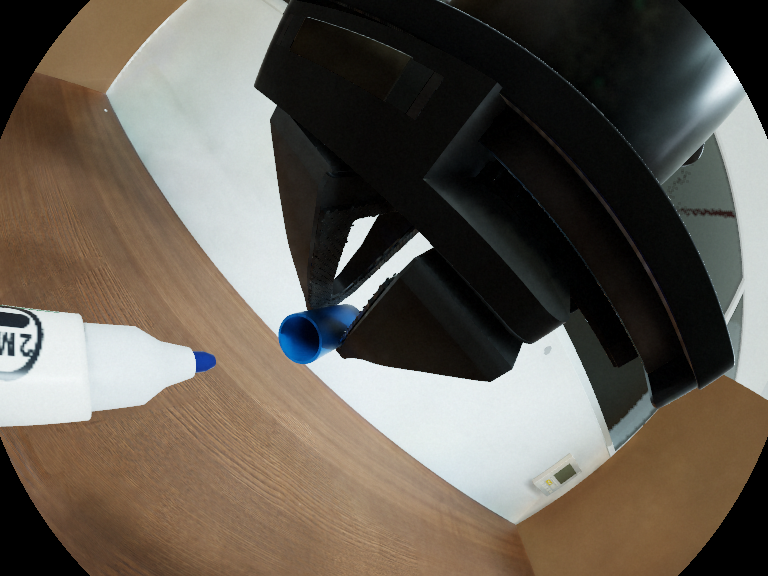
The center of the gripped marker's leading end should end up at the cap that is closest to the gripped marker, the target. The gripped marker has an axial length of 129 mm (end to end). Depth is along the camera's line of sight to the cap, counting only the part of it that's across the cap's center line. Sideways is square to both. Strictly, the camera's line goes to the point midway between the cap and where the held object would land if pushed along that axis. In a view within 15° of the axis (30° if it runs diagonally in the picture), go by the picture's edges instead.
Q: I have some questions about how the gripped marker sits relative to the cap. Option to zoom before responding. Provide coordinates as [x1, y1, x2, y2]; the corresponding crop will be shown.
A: [60, 180, 410, 530]
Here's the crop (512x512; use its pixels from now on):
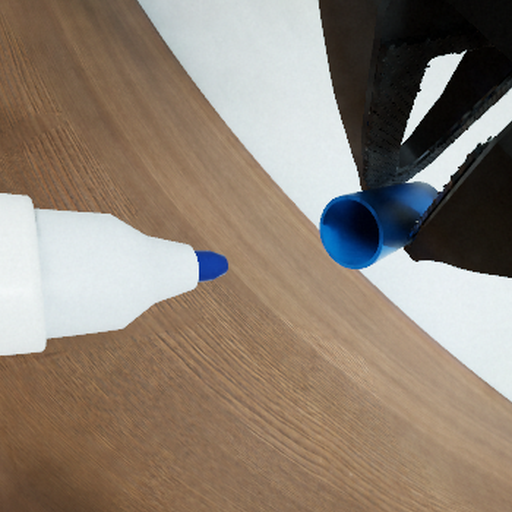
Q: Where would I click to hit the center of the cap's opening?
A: (349, 232)
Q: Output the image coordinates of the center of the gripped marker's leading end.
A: (227, 263)
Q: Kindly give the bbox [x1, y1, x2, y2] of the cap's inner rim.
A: [322, 199, 379, 265]
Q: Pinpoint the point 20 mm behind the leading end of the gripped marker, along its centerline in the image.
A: (91, 272)
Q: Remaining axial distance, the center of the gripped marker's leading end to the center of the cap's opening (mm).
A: 32 mm
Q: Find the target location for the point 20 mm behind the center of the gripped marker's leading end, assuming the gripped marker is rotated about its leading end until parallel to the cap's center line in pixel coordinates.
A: (102, 302)
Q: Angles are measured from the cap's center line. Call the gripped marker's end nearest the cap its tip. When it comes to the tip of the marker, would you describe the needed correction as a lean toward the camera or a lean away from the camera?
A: Away
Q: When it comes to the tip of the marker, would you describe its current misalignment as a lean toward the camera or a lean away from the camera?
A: Toward
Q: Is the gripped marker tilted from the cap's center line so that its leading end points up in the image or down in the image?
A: Down
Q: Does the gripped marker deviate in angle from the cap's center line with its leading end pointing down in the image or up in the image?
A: Down
